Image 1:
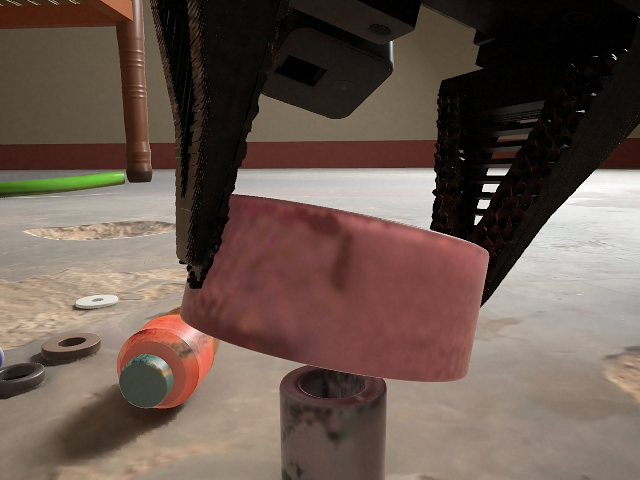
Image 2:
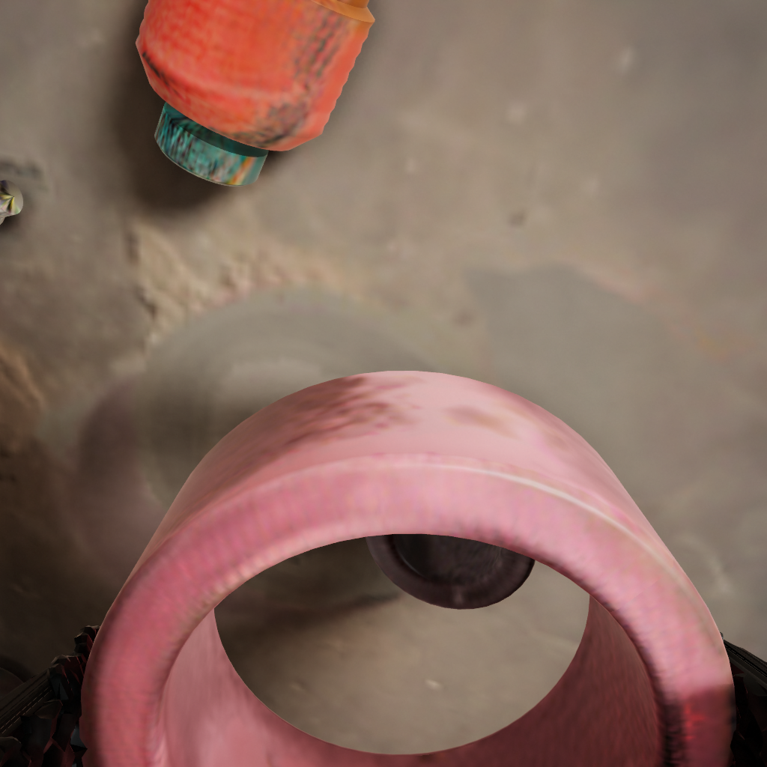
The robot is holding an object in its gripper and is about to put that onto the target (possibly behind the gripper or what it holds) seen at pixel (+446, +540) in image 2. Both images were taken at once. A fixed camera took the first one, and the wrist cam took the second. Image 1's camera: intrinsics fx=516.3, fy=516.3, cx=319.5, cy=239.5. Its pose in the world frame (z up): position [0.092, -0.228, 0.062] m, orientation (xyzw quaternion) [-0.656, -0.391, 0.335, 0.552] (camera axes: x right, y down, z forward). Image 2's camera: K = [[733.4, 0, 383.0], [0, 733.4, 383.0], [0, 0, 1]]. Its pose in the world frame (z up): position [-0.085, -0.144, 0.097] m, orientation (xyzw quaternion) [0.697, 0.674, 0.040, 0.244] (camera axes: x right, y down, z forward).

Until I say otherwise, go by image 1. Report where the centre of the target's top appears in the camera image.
(332,382)
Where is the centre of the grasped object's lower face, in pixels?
(322,341)
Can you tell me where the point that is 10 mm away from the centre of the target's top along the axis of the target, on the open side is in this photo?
(332,345)
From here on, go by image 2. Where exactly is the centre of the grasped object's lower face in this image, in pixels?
(401,601)
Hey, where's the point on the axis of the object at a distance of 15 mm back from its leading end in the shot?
(403,672)
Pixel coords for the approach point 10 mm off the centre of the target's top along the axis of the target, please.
(432,580)
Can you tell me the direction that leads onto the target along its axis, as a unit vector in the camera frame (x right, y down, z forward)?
[0.27, -0.39, 0.88]
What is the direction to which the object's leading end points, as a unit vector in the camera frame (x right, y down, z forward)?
[0.00, -0.30, 0.95]
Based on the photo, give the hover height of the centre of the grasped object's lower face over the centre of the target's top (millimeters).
12.6
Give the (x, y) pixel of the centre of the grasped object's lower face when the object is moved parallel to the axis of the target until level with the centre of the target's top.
(421,549)
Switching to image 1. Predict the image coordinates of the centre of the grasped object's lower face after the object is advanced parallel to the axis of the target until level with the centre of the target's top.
(322,388)
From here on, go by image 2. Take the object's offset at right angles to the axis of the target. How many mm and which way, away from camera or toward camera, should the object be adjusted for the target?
3.5 mm toward the camera.
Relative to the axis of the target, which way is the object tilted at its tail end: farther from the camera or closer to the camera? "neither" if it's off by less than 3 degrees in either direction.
closer
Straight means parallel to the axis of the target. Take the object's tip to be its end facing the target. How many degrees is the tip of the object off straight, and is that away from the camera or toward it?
11°, away from the camera
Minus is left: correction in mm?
3.2 mm
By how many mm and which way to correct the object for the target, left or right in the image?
3.2 mm right
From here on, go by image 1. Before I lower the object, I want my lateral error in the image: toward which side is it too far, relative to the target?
The left.
